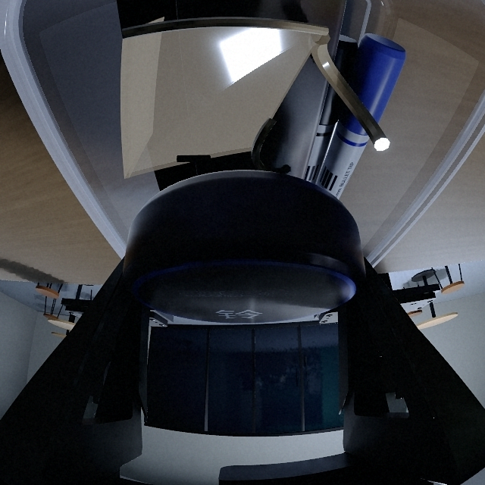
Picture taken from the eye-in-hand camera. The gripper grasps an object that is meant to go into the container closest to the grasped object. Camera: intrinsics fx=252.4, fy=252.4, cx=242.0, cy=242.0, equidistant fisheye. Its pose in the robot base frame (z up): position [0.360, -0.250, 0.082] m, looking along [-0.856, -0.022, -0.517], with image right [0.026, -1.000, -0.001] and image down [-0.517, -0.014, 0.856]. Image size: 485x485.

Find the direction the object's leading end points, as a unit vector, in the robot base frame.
[0.07, 0.01, -1.00]

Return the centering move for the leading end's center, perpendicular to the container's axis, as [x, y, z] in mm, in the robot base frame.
[-1.3, -5.2, 0.0]

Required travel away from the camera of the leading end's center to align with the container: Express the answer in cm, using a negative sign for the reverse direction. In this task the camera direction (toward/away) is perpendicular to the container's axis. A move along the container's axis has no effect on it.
0.16

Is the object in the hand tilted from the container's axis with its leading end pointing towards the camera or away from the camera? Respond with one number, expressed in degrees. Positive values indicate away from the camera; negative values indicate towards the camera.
-4

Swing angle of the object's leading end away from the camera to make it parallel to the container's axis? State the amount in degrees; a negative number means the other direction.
4

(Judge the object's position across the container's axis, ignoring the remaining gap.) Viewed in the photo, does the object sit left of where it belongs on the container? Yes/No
Yes

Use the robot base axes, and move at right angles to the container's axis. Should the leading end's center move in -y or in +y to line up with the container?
-y

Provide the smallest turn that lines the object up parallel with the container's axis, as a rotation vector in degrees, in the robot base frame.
[0, 4, 0]

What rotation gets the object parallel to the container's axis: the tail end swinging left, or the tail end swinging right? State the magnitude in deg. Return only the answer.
0 degrees

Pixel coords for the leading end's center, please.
(243, 247)

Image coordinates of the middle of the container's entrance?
(257, 240)

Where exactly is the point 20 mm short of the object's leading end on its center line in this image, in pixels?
(244, 302)

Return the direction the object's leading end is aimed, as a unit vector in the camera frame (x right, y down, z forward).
[0.00, -0.89, 0.46]

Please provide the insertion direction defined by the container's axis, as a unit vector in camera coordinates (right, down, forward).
[0.00, -0.86, 0.52]

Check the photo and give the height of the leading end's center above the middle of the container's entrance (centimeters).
0.39 cm

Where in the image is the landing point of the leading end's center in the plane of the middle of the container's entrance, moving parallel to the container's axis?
(243, 238)

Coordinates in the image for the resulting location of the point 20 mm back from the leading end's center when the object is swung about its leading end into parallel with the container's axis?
(244, 301)

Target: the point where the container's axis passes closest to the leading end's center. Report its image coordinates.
(258, 249)
